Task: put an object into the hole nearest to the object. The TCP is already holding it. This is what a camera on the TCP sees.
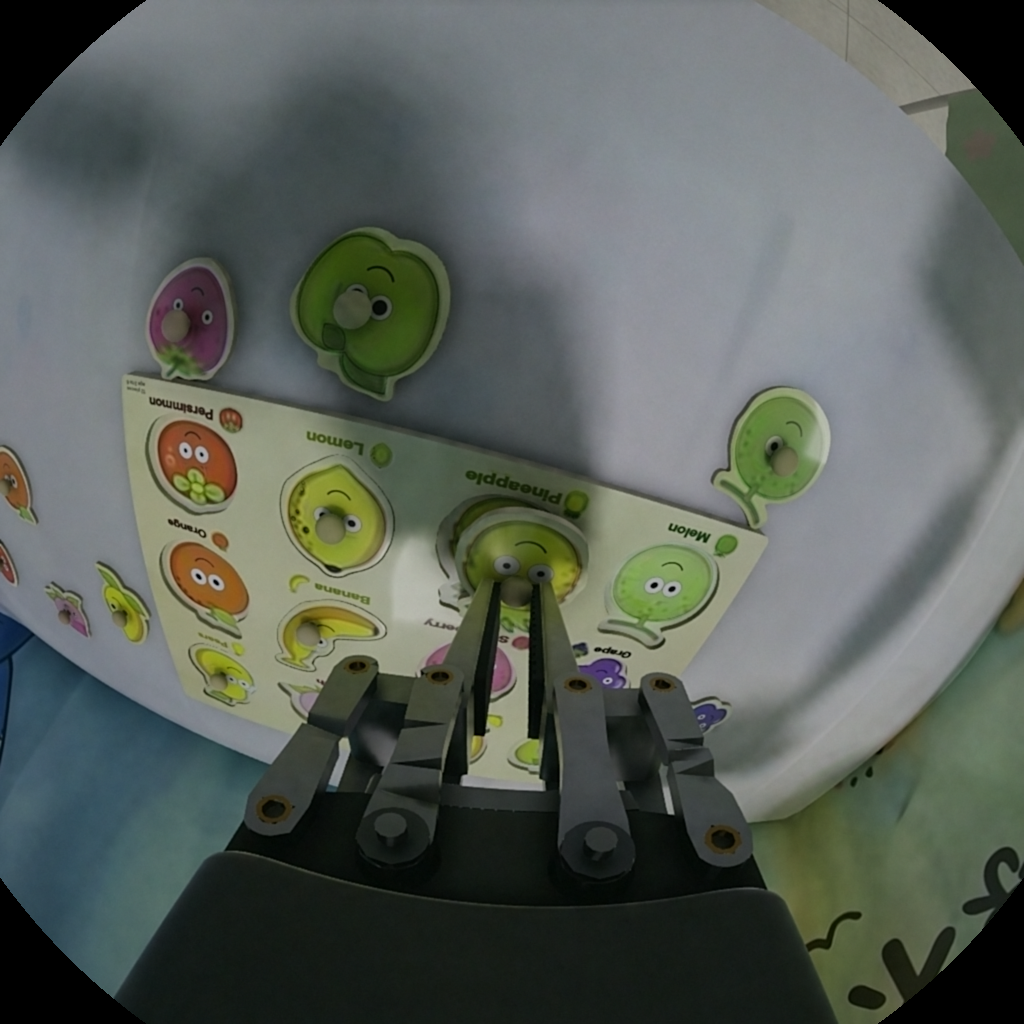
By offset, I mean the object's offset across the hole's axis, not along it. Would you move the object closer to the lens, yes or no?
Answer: No

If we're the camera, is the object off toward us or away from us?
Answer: toward us

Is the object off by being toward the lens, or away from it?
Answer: Toward the lens, 2.1 mm.

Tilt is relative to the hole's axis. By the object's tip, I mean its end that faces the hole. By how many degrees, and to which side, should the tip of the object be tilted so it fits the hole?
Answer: 4° to the left

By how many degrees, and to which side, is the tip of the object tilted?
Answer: 4° to the right

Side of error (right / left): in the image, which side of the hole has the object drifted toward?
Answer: Right

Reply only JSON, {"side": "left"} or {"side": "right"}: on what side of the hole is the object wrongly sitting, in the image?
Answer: {"side": "right"}

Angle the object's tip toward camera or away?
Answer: away

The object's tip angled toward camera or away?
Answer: toward

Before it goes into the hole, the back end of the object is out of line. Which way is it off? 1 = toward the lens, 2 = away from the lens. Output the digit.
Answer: 2
